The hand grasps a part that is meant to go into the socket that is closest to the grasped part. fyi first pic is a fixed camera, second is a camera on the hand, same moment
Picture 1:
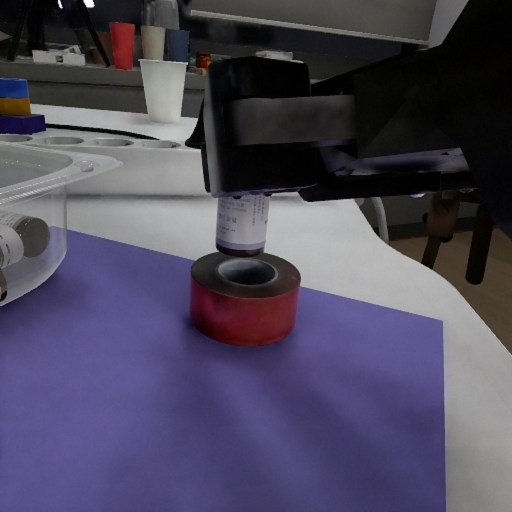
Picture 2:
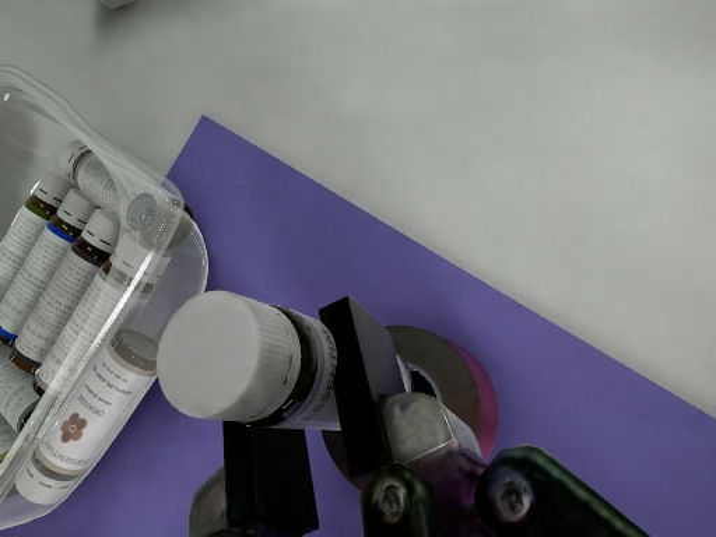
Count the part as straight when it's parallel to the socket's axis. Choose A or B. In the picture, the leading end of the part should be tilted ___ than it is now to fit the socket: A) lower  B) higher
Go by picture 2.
B
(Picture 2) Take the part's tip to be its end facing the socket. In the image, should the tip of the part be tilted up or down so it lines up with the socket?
up
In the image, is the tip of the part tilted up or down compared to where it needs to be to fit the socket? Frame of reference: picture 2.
down
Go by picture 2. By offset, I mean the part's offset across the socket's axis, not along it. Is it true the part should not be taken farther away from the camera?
Yes
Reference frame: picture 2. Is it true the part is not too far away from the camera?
No
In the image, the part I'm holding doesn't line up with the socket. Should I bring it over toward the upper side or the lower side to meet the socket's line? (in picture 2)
lower
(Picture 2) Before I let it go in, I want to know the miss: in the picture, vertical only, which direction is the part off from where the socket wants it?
Up
